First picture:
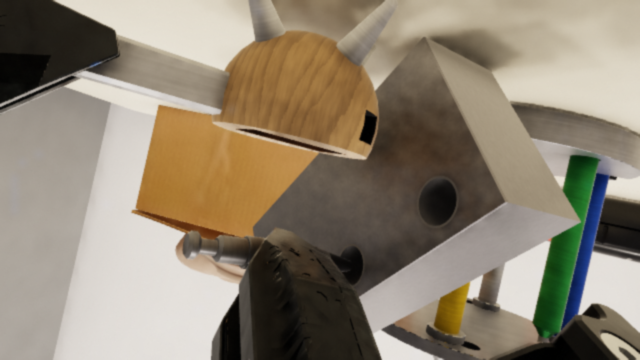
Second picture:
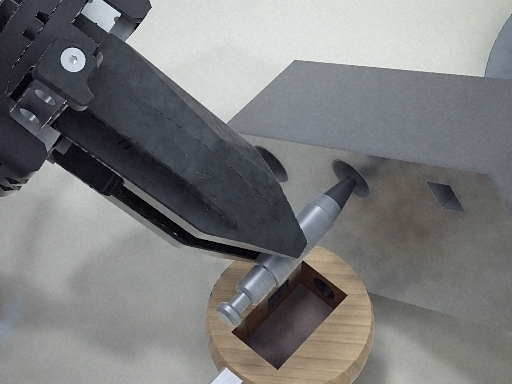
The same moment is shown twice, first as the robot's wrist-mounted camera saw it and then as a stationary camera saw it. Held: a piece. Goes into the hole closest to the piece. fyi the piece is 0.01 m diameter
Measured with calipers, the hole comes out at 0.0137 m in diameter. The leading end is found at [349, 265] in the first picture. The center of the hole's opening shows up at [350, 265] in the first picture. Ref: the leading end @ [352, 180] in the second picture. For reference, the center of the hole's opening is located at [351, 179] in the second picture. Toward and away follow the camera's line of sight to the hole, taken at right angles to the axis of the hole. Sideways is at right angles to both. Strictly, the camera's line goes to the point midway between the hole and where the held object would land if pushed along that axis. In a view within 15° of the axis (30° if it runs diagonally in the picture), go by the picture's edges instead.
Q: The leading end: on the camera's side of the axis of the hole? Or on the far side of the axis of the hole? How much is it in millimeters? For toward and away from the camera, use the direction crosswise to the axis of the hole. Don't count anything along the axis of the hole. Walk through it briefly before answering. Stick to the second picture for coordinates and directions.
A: The second picture: leading end at [352, 180], hole at [351, 179]
The first picture: leading end at [349, 265], hole at [350, 265]
Let g be the gap along the axis, d the offset away from the second picture's camera, and s the offset downward in the second picture
s ≈ 0.4 mm
In the second picture it looks 0.1 mm out along the axis: 0.92 g + 0.4 d = 0.1
In the first picture it looks 0.1 mm across the axis (down is positive): -0.85 d - 0.52 s = 0.1
Solving: g = 0.3 mm, d = -0.4 mm
Answer: Camera's side, 0.4 mm
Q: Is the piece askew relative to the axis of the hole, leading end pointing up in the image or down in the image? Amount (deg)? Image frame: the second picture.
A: Up, 2°
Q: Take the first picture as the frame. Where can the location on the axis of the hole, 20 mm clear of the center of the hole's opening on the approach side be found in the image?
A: [301, 260]
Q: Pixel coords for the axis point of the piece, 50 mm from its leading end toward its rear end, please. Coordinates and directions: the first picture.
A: [209, 247]
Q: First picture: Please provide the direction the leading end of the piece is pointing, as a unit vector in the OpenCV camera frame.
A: [0.84, 0.21, 0.50]
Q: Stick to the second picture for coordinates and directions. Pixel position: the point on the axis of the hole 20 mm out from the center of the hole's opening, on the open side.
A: [305, 224]
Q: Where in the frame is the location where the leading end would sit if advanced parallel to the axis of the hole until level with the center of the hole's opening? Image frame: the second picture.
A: [352, 179]
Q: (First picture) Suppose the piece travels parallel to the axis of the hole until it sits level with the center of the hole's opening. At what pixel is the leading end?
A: [349, 265]
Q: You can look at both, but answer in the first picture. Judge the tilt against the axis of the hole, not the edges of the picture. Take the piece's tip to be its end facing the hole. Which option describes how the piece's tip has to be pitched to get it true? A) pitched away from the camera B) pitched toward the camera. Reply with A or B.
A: A
